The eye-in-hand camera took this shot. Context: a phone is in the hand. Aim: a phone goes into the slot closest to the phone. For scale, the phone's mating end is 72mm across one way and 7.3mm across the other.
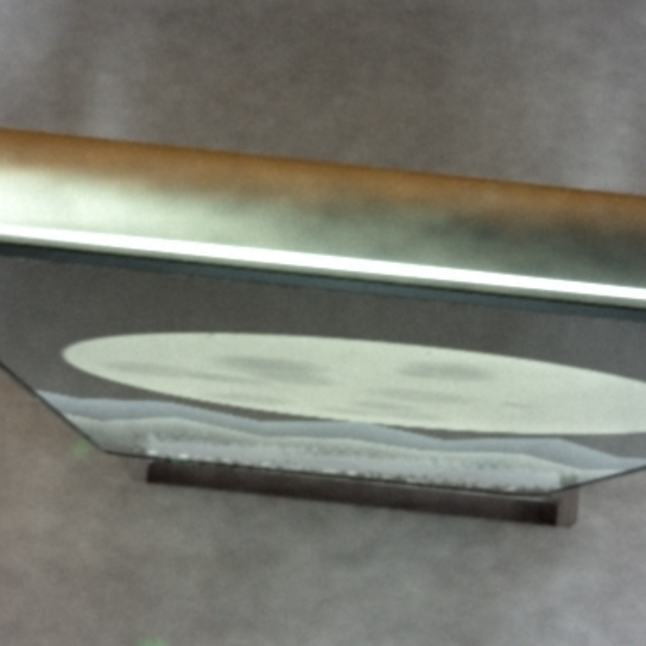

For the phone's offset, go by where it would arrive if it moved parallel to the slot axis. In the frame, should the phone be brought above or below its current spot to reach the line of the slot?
Below
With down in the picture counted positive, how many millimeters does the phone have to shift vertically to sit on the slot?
3.1 mm
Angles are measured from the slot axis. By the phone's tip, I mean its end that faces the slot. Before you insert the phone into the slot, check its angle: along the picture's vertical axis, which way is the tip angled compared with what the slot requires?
Up
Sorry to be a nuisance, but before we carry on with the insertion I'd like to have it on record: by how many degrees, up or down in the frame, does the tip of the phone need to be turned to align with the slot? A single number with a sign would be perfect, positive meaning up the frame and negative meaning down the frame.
-8°
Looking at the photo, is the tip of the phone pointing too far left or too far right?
It's pointing too far left.
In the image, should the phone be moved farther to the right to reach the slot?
Yes
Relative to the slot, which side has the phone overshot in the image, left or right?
Left
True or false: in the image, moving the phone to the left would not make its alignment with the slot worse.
False
